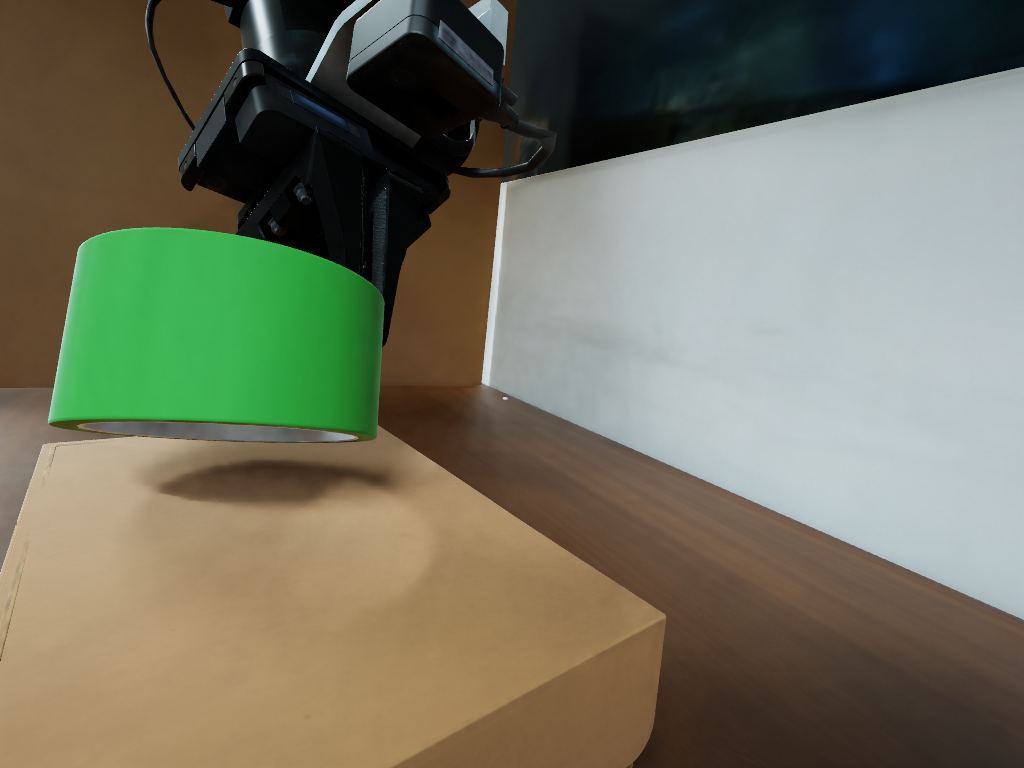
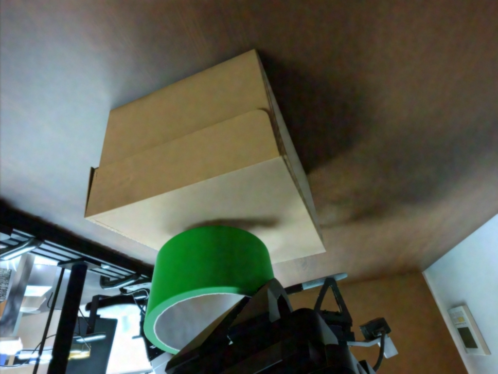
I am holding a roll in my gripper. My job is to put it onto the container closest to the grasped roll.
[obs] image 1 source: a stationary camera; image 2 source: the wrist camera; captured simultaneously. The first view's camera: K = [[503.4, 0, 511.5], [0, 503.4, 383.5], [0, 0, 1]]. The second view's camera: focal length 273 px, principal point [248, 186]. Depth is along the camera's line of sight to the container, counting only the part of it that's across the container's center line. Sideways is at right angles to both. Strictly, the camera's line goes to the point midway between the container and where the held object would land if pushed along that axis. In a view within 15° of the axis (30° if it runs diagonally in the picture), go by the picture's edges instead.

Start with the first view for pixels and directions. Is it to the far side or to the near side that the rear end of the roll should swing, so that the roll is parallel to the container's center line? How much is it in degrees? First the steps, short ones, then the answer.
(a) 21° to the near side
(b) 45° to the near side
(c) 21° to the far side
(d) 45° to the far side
If it were straight, the roll would be seen about 73° from end-on
It's seen about 94° from end-on
Its rear end leans 94 - 73 = 21° to the far side, so its leading end points to the near side
=> a
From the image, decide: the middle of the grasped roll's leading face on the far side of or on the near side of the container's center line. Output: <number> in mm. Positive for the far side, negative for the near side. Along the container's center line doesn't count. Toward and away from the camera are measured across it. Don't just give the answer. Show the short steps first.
The first view: leading end at [232, 434], container at [293, 511]
The second view: leading end at [213, 265], container at [236, 240]
Let g be the gap along the axis, d the offset away from the first view's camera, and s the offset to the right in the first view
s ≈ -18.2 mm
In the first view it looks 25.6 mm out along the axis: 0.9 g + 0.43 d + 0.02 s = 25.6
In the second view it looks 17.7 mm out along the axis: 0.94 g - 0.35 d - 0.05 s = 17.7
Solving: g = 22.7 mm, d = 12.9 mm
=> 12.9
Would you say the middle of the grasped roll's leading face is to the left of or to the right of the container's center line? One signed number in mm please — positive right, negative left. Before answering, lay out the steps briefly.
Leading end at [232, 434], container at [293, 511]
Gap along the axis ≈ 22.7 mm
Pushed straight on, it lands at [231, 499]
Its miss has a component of 62.0 px left
Scale that way ≈ 3.4 px/mm
Offset = 62.0 / 3.4 = 18.2 mm
=> -18.2
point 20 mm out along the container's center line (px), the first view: [295, 453]
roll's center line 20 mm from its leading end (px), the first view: [239, 374]
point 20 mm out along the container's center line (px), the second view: [238, 263]
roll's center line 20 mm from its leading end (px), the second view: [214, 288]
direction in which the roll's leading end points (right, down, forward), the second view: [-0.12, -0.60, 0.79]
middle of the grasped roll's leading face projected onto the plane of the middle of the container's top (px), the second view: [212, 238]
